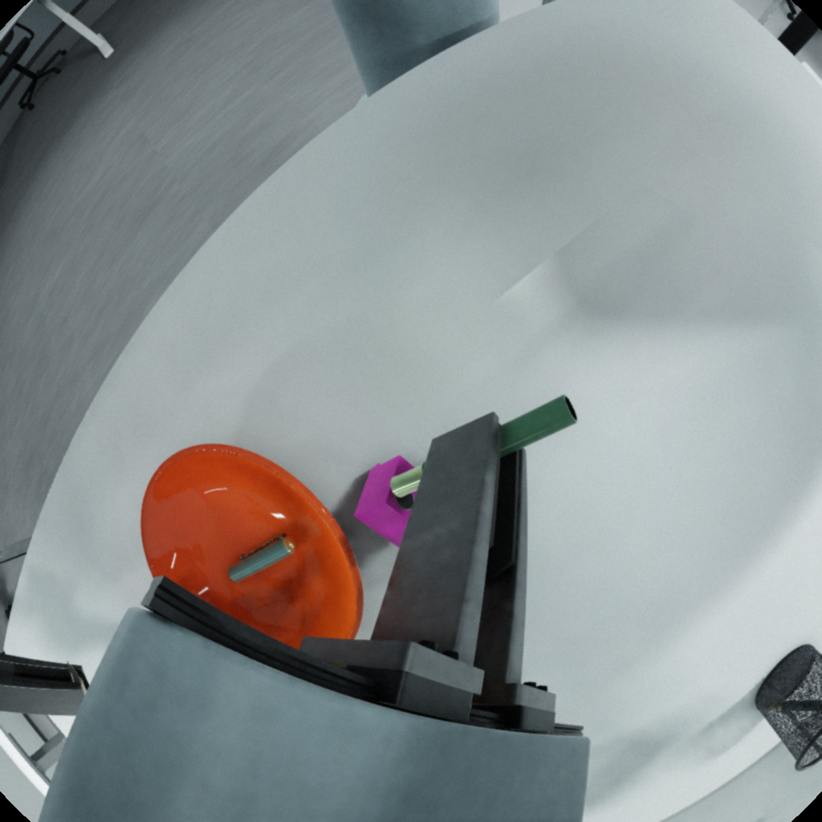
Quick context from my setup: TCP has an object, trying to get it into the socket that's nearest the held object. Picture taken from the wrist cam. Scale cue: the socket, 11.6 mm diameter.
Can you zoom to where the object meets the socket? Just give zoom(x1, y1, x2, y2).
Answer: zoom(340, 440, 440, 540)
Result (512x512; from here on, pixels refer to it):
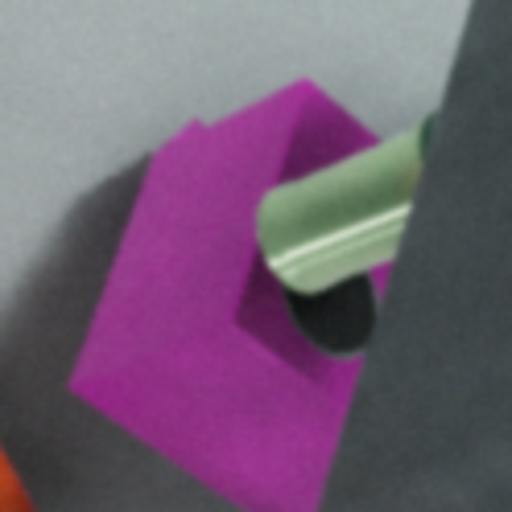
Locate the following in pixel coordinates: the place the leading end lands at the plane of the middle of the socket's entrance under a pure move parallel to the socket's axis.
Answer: (249, 259)
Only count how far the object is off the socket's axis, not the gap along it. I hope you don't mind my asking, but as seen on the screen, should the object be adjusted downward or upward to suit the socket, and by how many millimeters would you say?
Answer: Downward, 6 mm
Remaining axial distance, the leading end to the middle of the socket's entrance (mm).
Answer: 5 mm
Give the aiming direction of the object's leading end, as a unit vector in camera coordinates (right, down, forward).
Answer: [-0.75, 0.42, 0.51]
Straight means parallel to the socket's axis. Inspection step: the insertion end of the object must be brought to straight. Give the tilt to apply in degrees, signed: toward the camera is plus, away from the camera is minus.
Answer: -4°
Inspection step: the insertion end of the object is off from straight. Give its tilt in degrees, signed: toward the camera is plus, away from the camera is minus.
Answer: 4°
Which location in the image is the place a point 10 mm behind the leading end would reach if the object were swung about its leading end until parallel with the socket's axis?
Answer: (372, 206)
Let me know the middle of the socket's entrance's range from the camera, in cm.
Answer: 18.5 cm
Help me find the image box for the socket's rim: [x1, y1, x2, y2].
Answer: [285, 234, 375, 353]
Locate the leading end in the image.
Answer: (290, 242)
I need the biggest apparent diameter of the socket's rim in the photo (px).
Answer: 125 px
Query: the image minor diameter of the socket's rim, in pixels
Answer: 83 px
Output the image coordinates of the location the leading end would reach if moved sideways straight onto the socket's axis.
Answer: (372, 277)
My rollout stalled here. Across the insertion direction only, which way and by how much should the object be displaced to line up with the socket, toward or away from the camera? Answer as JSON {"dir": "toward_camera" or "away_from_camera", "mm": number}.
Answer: {"dir": "away_from_camera", "mm": 8}
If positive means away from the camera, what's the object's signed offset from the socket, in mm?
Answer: -8 mm
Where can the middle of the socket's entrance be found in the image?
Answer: (331, 293)
